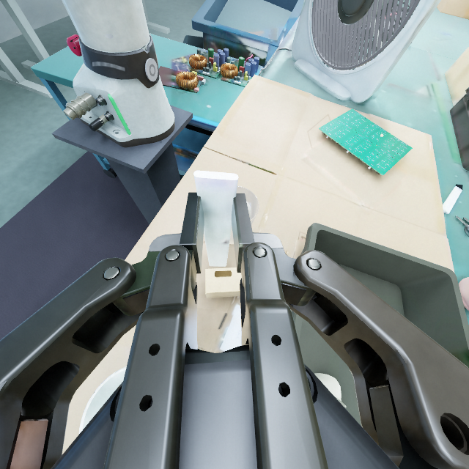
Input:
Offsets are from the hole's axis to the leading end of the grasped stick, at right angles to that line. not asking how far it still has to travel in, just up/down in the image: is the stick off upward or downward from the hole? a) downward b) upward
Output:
a

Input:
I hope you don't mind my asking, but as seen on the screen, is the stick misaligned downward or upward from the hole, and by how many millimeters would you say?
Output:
Downward, 4.2 mm

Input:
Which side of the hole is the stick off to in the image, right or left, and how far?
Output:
Left, 9.1 mm

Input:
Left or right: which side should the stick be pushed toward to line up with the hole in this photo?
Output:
right
